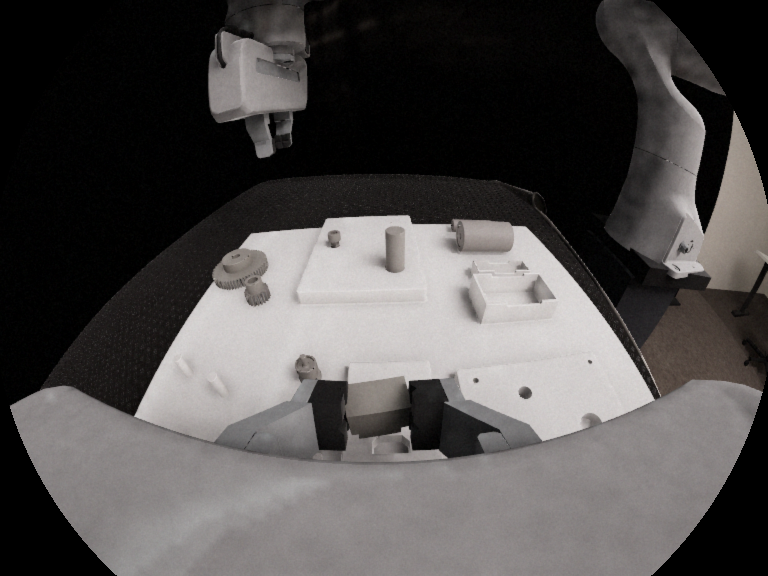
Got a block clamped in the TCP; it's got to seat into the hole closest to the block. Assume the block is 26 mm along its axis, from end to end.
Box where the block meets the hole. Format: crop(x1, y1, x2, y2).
crop(330, 360, 460, 490)
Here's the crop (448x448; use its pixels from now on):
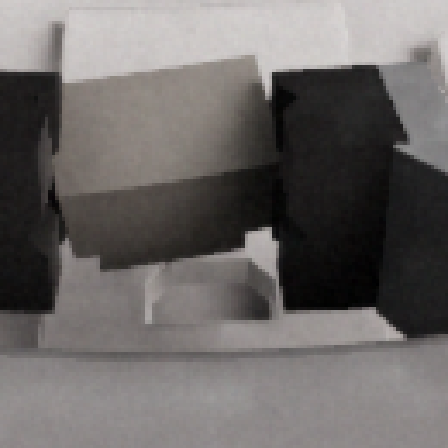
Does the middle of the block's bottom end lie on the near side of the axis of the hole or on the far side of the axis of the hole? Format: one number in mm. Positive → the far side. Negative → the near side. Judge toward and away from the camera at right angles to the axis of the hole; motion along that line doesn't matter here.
-3
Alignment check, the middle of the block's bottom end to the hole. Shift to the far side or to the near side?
Far side
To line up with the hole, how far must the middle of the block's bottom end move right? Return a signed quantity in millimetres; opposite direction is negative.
5
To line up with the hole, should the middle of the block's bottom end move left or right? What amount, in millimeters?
Right, 5 mm
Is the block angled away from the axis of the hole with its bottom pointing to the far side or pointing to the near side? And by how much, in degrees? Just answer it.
0 deg
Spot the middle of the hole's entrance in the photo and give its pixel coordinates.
[210, 290]
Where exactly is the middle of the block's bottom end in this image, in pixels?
[167, 230]
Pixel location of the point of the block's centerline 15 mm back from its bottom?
[163, 174]
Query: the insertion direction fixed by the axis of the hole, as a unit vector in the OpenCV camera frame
[0.03, 0.79, 0.61]
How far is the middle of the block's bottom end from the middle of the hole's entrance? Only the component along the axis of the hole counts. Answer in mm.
31 mm
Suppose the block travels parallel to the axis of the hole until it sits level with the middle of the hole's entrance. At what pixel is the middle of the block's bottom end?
[176, 310]
